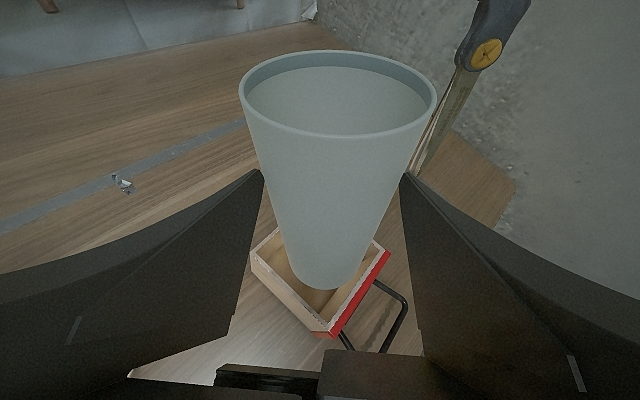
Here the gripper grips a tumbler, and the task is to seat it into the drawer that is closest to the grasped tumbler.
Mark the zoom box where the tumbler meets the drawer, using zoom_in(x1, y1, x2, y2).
zoom_in(220, 10, 600, 390)
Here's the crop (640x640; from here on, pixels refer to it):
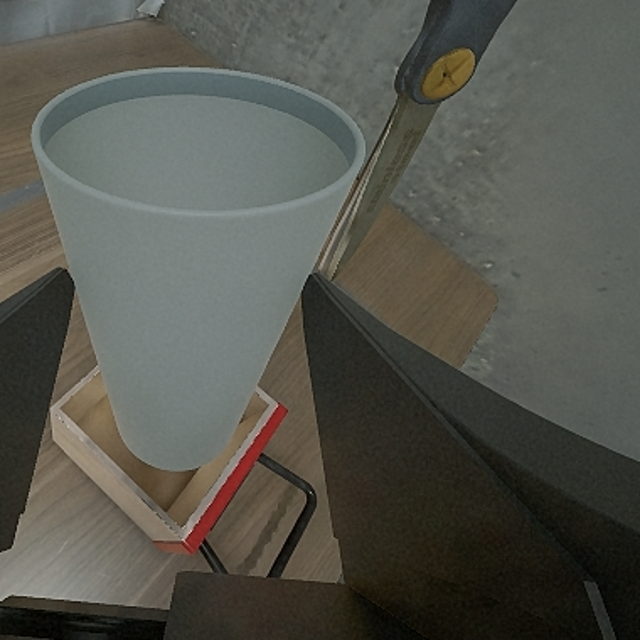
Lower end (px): (175, 412)
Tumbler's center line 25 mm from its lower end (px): (177, 391)
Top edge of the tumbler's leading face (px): (175, 363)
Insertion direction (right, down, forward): [-0.24, 0.48, 0.85]
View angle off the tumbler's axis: 27°
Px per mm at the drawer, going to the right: 1.4
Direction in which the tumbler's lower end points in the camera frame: [-0.02, 0.65, 0.76]

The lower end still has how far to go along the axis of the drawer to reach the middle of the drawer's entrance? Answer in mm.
Unclear from this far: about 1 to 29 mm. A closer look would help.
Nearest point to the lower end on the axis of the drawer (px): (180, 395)
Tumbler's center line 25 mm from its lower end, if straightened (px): (187, 399)
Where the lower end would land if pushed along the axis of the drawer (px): (167, 421)

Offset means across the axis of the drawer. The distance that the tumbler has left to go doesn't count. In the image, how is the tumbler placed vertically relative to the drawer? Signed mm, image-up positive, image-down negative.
-10.6 mm

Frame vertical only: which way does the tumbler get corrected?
Toward the top

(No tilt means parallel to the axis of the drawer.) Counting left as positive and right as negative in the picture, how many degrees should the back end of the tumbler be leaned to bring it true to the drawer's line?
-12°

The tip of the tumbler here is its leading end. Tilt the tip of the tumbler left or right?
Left

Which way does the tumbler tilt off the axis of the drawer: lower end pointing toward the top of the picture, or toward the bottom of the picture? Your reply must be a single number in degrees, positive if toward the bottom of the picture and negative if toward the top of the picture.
11
